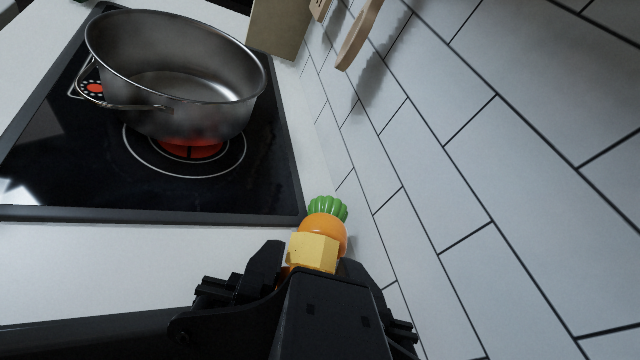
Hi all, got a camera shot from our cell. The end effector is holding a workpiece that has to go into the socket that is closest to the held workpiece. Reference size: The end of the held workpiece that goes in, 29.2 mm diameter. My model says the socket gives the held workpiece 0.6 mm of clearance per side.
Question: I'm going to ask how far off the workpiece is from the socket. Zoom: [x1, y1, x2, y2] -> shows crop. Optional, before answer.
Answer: [230, 170, 360, 300]
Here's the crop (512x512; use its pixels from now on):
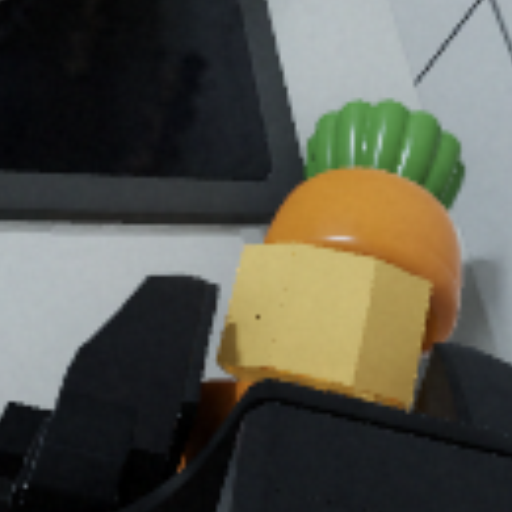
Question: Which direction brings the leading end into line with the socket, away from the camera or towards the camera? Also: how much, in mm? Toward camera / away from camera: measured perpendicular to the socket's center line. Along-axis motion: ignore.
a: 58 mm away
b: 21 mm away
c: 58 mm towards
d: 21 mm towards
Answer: b
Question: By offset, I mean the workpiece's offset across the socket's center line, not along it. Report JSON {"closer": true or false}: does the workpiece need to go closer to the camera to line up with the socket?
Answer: {"closer": false}
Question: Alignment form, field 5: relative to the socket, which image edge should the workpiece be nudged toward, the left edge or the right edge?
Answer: Right edge
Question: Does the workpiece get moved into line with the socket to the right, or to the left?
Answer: right
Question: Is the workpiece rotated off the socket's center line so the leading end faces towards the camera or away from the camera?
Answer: towards
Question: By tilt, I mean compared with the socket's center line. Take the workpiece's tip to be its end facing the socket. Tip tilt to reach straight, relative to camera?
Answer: 22° away from the camera.
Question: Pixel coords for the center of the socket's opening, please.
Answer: (350, 313)
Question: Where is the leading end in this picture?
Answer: (337, 272)
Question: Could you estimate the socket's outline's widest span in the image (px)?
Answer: 176
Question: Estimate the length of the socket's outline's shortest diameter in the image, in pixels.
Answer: 95
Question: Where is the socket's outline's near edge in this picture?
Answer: (363, 264)
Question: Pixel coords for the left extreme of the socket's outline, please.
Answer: (265, 292)
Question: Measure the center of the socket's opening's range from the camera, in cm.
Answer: 19.1 cm
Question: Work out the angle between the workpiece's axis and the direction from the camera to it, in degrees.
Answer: 78
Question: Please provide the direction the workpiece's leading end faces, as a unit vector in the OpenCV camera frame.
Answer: [0.20, -0.89, 0.41]
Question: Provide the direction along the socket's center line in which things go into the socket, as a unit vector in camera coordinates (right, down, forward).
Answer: [0.19, -0.67, 0.72]
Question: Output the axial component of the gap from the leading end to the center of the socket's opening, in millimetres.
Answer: 6
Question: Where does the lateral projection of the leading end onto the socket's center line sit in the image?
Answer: (343, 345)
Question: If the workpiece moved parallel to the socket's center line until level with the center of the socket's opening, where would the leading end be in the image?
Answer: (345, 240)
